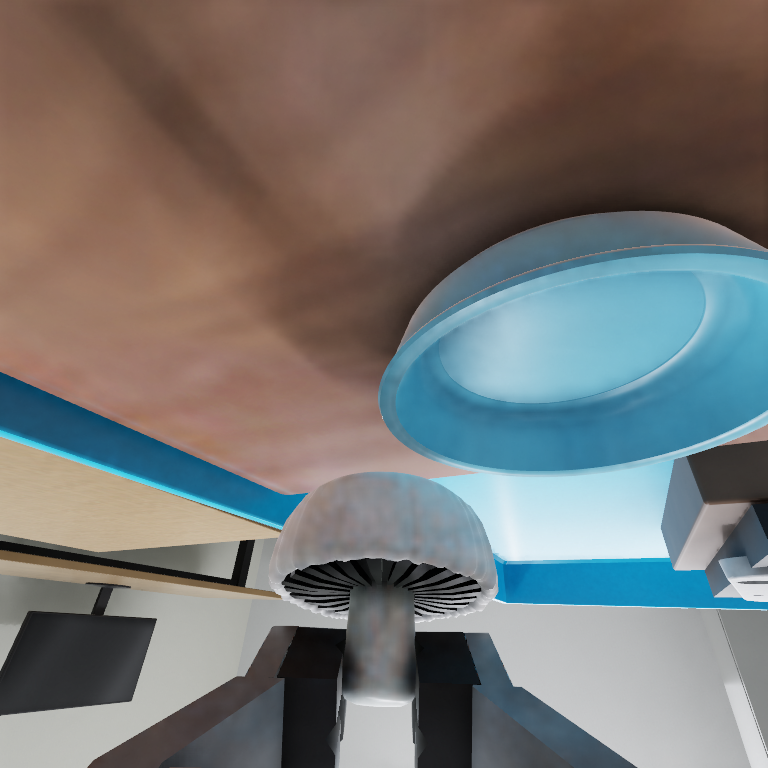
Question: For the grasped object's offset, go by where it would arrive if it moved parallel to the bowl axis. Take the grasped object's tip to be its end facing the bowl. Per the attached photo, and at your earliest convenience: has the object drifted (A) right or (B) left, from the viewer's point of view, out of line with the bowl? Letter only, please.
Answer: B

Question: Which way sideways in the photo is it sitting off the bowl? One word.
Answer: left

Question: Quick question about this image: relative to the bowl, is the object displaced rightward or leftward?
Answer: It's displaced leftward.

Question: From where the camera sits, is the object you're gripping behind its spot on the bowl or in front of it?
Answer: Behind

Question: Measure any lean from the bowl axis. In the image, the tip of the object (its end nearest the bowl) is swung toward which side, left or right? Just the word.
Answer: left

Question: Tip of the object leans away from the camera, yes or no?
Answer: Yes
